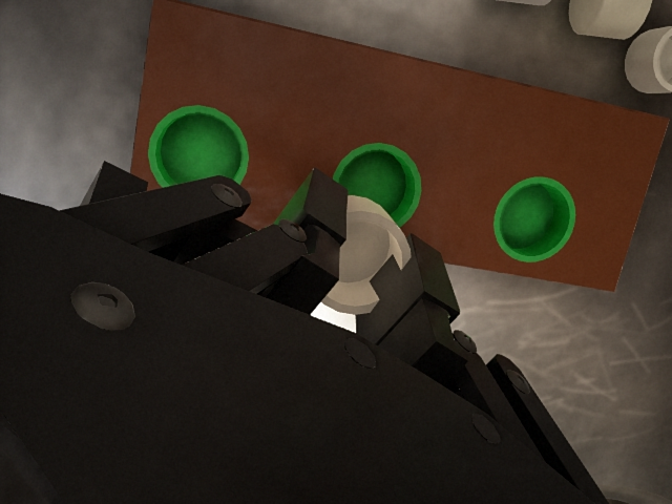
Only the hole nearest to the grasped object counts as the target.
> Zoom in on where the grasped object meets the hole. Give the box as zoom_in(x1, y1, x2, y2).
zoom_in(180, 80, 470, 370)
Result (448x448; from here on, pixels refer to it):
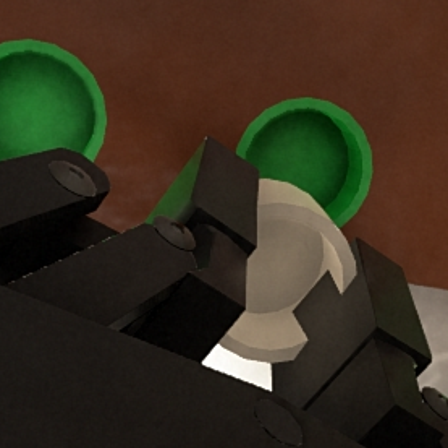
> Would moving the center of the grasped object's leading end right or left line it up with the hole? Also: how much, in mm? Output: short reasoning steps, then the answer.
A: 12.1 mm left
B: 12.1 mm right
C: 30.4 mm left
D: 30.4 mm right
Leading end at [260, 250], hole at [303, 170]
Gap along the axis ≈ 30.0 mm
Pushed straight in, it lands at [228, 207]
Its miss has a component of 75.4 px left
Scale that way ≈ 6.23 px/mm
Offset = 75.4 / 6.23 = 12.1 mm
Answer: B
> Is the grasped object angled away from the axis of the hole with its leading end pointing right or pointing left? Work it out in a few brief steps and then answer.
Leading end at [260, 250]
10 mm back along its center line: [270, 274]
If it were straight, that would be at [274, 269]
The difference has a component of 4.5 px left
At about 8.51 px/mm, that's 4.5 / 8.51 = 0.5 mm
Its rear end leans asin(0.5 / 10) = 3° that way, so its leading end points right
Answer: Right
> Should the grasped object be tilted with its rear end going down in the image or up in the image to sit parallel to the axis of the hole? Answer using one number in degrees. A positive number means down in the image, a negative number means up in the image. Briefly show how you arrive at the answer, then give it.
Leading end at [260, 250]
10 mm back along its center line: [270, 274]
If it were straight, that would be at [274, 269]
The difference has a component of 4.3 px down in the image
At about 8.4 px/mm, that's 4.3 / 8.4 = 0.5 mm
Its rear end leans asin(0.5 / 10) = 3° that way, so its leading end points up in the image
Answer: -3
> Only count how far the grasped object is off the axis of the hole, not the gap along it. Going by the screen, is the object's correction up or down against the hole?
The correction is up on the screen.
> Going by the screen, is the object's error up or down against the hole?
The error is down on the screen.
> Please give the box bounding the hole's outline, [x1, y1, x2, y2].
[242, 107, 362, 230]
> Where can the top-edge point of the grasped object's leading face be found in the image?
[261, 176]
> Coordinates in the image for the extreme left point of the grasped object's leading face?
[185, 251]
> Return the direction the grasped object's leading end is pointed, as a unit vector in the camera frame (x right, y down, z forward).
[-0.10, -0.29, 0.95]
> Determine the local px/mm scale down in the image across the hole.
6.3
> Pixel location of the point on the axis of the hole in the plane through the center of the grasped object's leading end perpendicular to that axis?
[354, 203]
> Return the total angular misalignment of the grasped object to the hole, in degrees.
4°
